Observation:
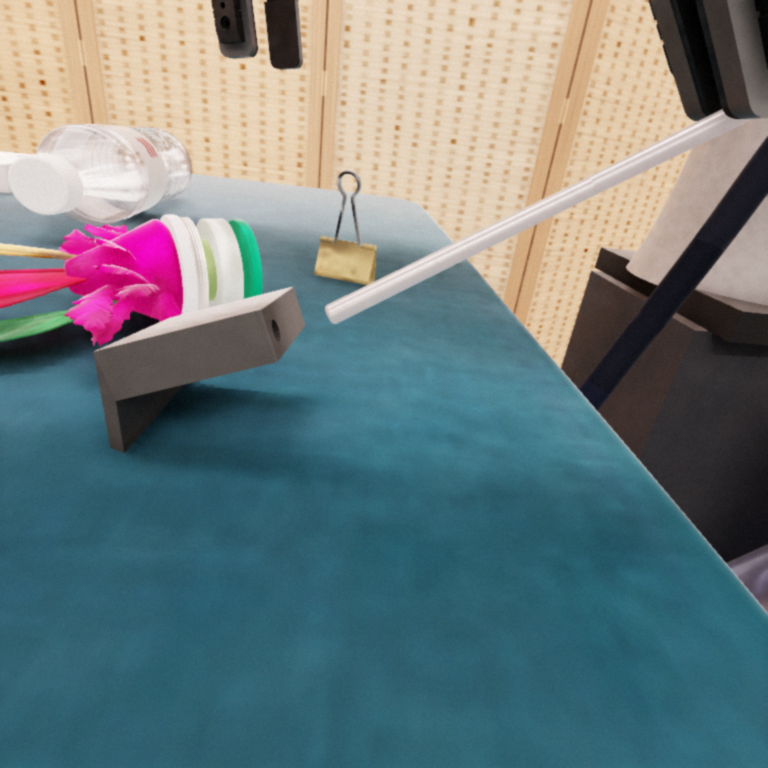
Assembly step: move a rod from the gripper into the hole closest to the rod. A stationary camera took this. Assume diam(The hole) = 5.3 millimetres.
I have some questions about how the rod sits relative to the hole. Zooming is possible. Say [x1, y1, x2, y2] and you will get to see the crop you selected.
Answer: [190, 140, 480, 430]
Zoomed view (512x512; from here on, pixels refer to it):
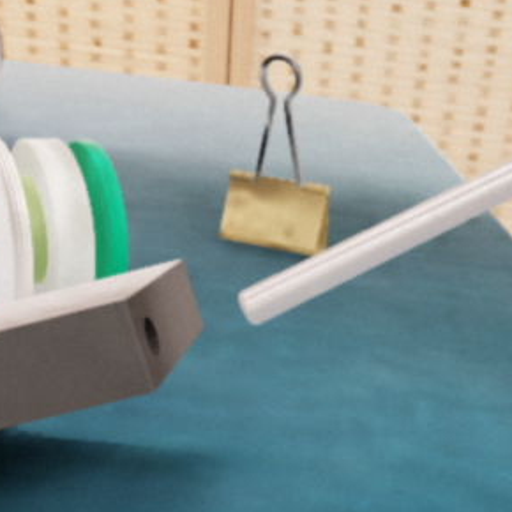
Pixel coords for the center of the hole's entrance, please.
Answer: (152,336)
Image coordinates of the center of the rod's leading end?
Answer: (244,310)
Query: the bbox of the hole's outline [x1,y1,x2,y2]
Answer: [144, 316, 159, 356]
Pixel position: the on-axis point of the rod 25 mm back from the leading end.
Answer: (433,217)
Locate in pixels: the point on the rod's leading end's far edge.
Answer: (247,310)
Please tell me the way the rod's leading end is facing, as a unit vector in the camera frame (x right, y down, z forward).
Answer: [-0.90, 0.42, 0.10]
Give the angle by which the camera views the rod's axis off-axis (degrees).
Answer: 82 degrees
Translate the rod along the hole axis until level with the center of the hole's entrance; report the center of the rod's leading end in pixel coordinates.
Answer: (136,337)
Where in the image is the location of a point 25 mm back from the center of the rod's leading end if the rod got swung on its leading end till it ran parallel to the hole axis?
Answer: (447,260)
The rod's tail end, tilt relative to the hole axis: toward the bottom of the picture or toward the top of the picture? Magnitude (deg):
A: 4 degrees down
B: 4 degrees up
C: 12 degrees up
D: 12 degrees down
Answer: C
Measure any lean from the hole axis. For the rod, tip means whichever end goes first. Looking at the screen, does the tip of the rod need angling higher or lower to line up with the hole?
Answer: Higher
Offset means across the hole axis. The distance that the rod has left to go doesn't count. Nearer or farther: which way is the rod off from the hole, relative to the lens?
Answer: Nearer
